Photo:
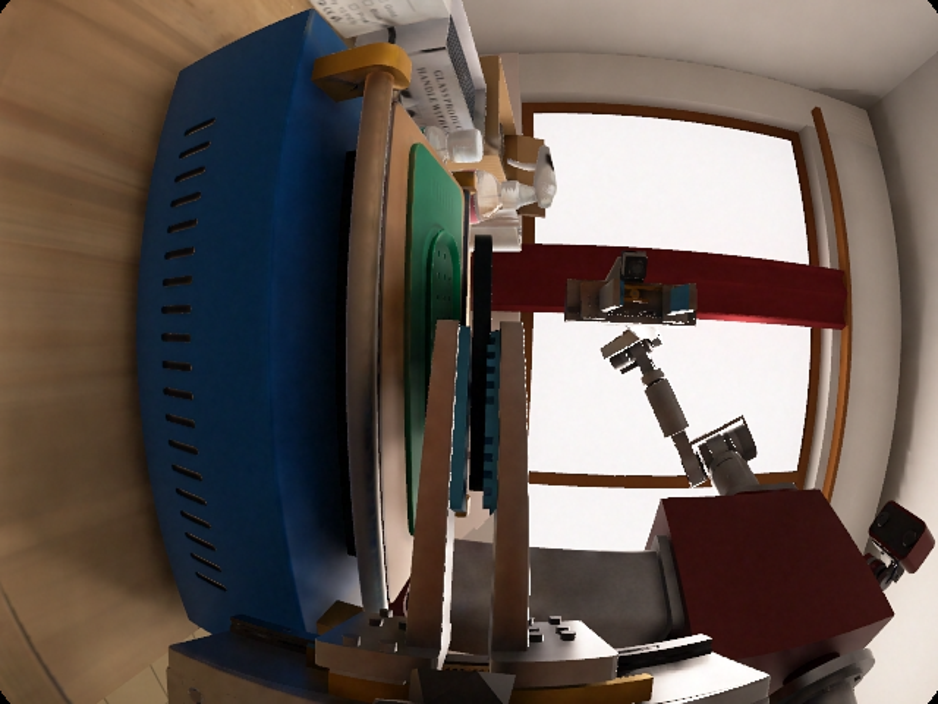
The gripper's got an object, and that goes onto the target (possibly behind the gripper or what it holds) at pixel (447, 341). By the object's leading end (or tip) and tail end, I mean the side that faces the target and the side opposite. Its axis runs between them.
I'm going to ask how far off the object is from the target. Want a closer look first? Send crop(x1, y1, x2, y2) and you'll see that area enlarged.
crop(210, 60, 650, 500)
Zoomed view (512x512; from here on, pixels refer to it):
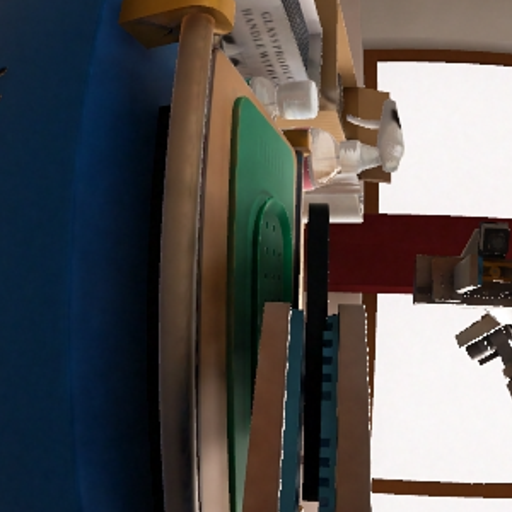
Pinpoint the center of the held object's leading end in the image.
x=313, y=327
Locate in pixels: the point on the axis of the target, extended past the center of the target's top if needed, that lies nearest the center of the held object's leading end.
x=315, y=328
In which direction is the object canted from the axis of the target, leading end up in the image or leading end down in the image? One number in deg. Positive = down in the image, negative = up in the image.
+1
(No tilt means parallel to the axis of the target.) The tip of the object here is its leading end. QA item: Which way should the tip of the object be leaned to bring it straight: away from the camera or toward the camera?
The tip should be leaned 9° away from the camera.
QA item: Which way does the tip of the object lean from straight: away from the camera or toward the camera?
The tip leans 9° toward the camera.
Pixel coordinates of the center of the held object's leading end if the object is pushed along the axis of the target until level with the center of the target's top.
x=274, y=326
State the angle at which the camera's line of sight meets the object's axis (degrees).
89 degrees
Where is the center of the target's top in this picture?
x=276, y=327
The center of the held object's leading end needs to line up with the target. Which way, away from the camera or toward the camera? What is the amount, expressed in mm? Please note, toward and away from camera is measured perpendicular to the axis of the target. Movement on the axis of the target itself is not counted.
Can't tell exactly from this view: somewhere between 0.0 mm and 11.0 mm away. I'd look again from closer, or from another side.
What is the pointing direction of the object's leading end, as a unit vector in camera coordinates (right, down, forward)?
[-1.00, -0.03, 0.05]
